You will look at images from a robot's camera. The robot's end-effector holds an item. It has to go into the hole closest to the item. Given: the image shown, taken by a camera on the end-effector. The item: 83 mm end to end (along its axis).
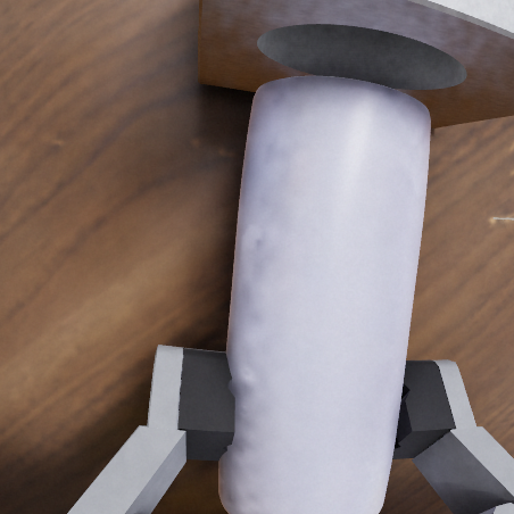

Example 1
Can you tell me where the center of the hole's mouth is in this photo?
(363, 61)
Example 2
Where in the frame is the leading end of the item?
(343, 103)
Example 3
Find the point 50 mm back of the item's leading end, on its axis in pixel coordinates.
(316, 359)
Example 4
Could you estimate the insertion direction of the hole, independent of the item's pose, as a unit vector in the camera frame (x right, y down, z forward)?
[0.14, -0.99, -0.05]
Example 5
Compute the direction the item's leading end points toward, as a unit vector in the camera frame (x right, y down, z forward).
[0.10, -0.99, 0.06]
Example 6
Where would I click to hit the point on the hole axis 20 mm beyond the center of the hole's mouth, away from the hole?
(347, 173)
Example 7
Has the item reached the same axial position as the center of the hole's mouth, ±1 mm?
no
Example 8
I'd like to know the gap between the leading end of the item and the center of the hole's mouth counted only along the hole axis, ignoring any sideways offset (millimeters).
6.0 mm
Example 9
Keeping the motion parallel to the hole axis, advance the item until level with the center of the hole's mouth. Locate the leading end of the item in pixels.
(348, 74)
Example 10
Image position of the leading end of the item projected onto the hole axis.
(358, 93)
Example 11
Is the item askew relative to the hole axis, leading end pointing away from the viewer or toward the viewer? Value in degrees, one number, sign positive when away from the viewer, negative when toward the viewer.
6
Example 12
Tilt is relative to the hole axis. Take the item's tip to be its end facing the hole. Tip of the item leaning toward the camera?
No
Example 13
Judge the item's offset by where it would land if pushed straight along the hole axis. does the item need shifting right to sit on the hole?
yes
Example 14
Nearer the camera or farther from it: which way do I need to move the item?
Nearer the camera.
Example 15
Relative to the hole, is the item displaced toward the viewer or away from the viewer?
Away from the viewer
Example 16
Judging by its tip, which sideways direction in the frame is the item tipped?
Left
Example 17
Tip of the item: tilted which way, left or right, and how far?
2° to the left
